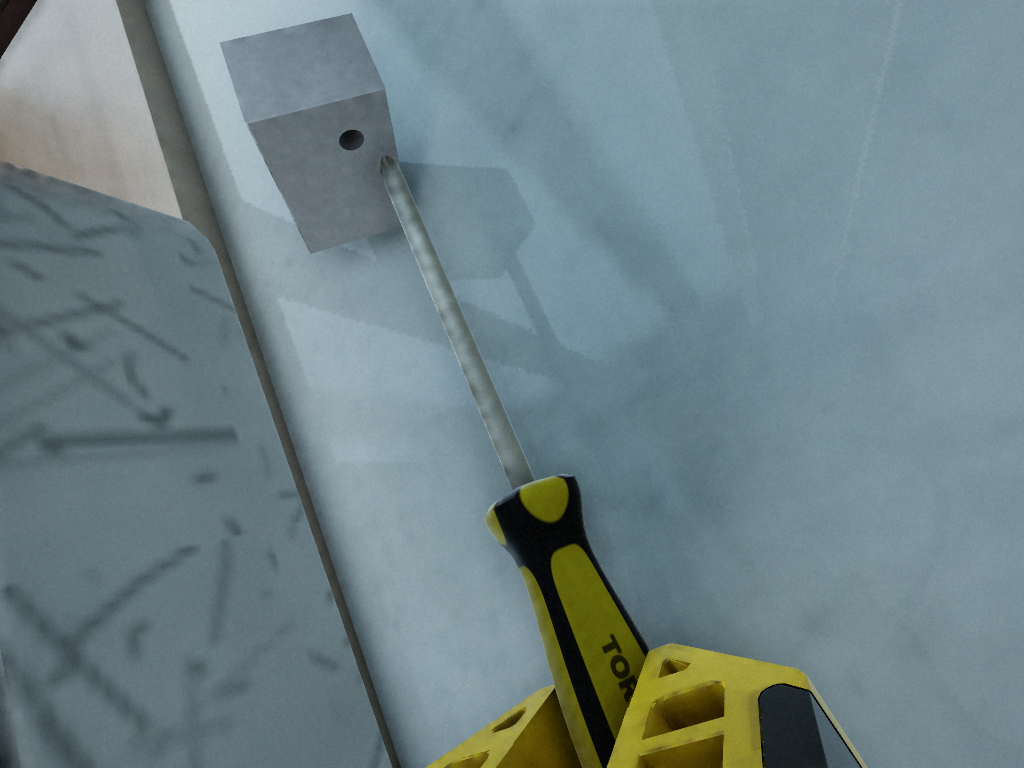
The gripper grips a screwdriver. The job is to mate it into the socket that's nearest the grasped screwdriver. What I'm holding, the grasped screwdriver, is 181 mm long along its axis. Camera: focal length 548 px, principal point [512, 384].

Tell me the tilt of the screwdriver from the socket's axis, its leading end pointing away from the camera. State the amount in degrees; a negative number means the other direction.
-0.7
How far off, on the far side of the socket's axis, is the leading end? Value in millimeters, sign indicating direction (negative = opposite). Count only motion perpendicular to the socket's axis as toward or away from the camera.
3.4
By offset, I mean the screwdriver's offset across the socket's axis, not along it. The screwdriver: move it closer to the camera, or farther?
Closer
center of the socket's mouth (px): [351, 140]
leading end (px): [384, 157]
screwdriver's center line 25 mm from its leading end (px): [416, 234]
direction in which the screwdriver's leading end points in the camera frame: [-0.39, -0.87, 0.31]
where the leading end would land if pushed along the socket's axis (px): [377, 142]
